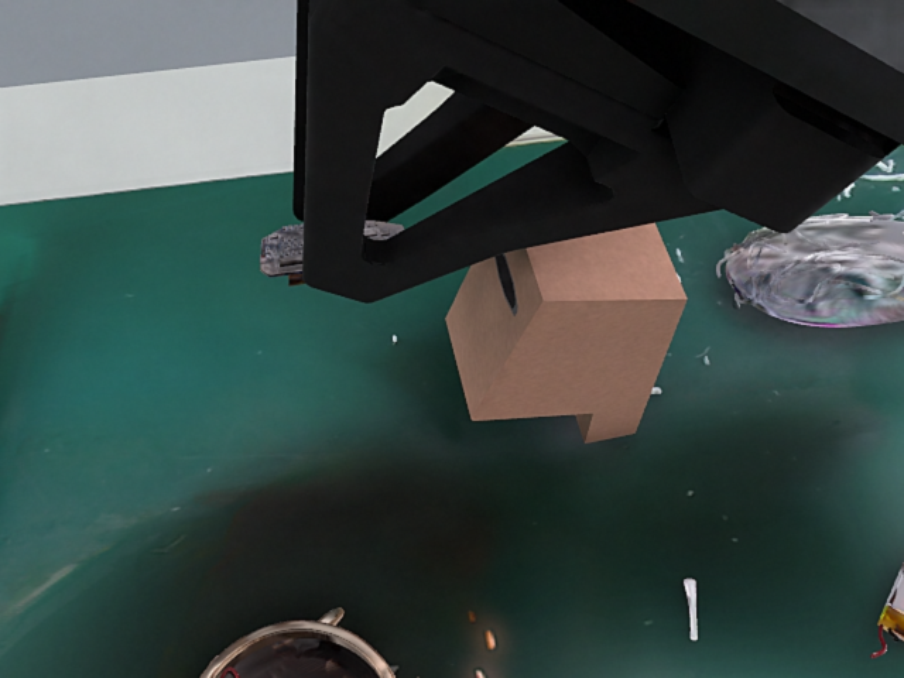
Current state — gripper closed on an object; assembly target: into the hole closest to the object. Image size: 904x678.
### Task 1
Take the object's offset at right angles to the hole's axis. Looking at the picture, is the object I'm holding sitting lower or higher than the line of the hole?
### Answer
higher
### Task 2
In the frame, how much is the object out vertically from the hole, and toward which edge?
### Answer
7.6 mm, toward the top edge
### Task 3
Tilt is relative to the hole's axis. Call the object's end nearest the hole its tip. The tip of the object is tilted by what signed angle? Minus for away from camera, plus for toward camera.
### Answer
+9.3°
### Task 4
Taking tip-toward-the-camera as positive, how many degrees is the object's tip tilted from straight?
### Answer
9.3 degrees
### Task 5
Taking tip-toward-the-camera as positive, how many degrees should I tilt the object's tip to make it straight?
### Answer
-9.3 degrees
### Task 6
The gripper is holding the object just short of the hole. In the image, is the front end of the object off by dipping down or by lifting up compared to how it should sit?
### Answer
up
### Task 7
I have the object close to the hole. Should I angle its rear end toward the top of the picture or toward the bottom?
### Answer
Top
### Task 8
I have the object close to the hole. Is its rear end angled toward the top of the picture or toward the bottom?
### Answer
Bottom
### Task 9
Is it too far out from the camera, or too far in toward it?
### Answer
Too far out from the camera, 11.4 mm.
